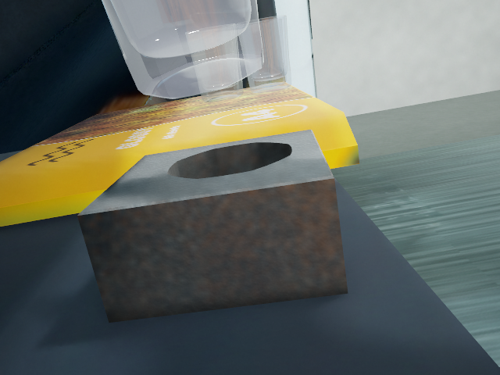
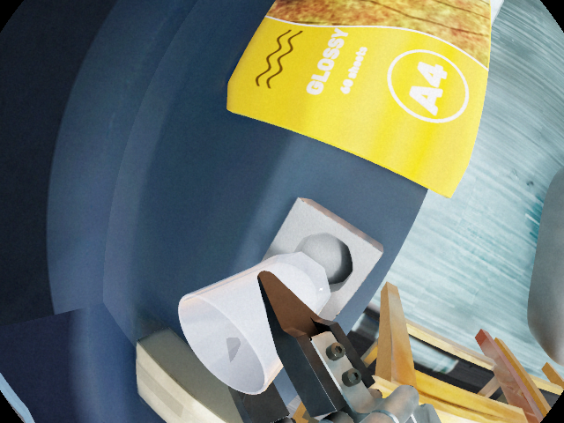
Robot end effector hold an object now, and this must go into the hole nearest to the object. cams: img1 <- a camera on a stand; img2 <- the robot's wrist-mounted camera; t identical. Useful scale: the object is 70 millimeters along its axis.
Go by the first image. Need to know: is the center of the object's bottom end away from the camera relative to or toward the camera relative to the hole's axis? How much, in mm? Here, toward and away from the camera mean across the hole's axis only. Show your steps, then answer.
The first image: leading end at [204, 76], hole at [230, 158]
The second image: leading end at [299, 282], hole at [321, 264]
Let g be the gap along the axis, d the offset away from the first image's camera, and s the offset to the right in the first image
s ≈ -3.4 mm
In the first image it looks 27.8 mm out along the axis: 0.98 g + 0.22 d = 27.8
In the second image it looks 17.2 mm out along the axis: 0.33 g - 0.88 d - 0.34 s = 17.2
Solving: g = 29.9 mm, d = -7.0 mm
=> 7.0 mm toward

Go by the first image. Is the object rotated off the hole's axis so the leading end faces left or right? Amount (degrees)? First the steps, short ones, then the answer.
Leading end at [204, 76]
20 mm back along its center line: [187, 13]
If it were straight, that would be at [192, 11]
The difference has a component of 5.1 px left
At about 3.23 px/mm, that's 5.1 / 3.23 = 1.6 mm
Its back end leans asin(1.6 / 20) = 5° that way, so its leading end points right
=> 5° right

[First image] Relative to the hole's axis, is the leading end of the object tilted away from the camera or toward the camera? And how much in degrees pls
13° away
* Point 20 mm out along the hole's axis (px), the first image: [219, 103]
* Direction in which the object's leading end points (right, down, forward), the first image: [0.22, 0.84, 0.50]
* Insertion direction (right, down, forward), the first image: [0.17, 0.94, 0.29]
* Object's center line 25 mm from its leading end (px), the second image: [277, 301]
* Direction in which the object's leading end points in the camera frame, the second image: [0.54, -0.18, 0.82]
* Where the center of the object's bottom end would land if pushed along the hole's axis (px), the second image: [313, 270]
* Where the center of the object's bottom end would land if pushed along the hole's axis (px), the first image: [221, 164]
